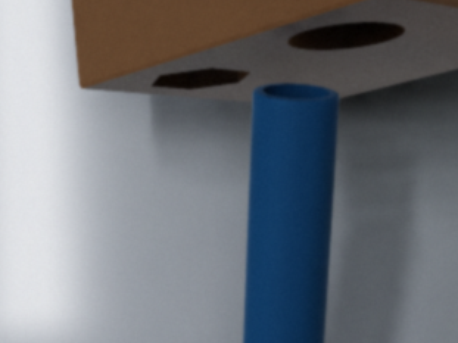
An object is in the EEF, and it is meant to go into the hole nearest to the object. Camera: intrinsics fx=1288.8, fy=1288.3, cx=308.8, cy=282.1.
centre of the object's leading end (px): (296, 91)
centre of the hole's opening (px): (346, 36)
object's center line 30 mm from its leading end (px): (286, 290)
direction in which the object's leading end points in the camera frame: [0.05, -0.94, -0.35]
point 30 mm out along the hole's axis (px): (366, 245)
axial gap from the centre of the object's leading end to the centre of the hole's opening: 0.76 cm
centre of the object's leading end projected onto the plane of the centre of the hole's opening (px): (291, 38)
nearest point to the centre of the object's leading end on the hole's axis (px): (351, 89)
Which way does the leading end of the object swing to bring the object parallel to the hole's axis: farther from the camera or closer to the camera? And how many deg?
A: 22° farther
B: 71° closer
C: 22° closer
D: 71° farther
A
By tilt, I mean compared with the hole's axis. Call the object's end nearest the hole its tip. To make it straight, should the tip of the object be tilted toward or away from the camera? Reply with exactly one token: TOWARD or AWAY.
AWAY
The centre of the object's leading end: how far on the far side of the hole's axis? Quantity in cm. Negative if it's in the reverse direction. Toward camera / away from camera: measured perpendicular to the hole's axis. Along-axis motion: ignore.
-0.27
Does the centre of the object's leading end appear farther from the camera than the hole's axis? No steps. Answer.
no
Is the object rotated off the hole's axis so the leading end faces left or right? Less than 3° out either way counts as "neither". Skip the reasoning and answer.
right
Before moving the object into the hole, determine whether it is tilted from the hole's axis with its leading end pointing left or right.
right
